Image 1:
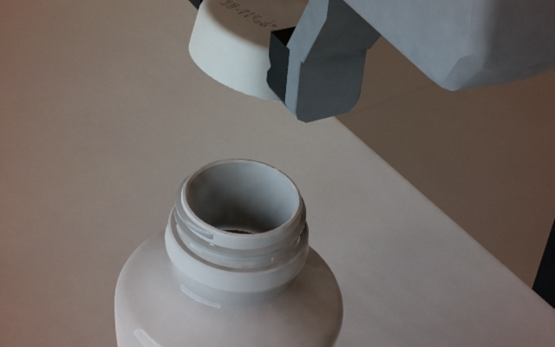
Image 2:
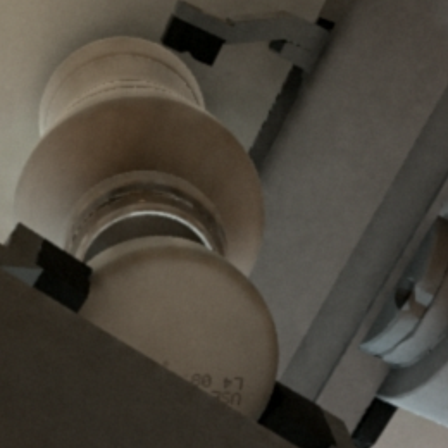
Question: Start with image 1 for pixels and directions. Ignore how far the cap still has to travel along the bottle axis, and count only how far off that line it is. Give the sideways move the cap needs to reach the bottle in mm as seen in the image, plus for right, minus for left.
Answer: -1.0 mm
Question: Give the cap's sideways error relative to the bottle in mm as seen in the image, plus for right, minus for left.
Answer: +1.0 mm
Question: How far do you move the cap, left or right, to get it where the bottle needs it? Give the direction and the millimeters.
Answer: 1.0 mm left
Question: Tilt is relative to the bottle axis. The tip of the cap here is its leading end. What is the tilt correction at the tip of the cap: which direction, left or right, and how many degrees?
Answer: Right, 8°
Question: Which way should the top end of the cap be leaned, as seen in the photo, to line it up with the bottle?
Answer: Left
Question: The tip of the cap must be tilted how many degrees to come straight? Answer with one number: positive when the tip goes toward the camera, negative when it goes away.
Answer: -10°
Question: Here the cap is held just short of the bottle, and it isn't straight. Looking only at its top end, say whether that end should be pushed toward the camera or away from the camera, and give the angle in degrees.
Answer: Toward the camera, 10°
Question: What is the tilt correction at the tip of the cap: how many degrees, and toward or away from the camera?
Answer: 10° away from the camera
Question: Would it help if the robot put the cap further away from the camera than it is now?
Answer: No
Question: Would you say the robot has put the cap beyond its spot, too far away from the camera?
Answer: Yes
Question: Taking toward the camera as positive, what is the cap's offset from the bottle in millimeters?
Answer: -3.8 mm
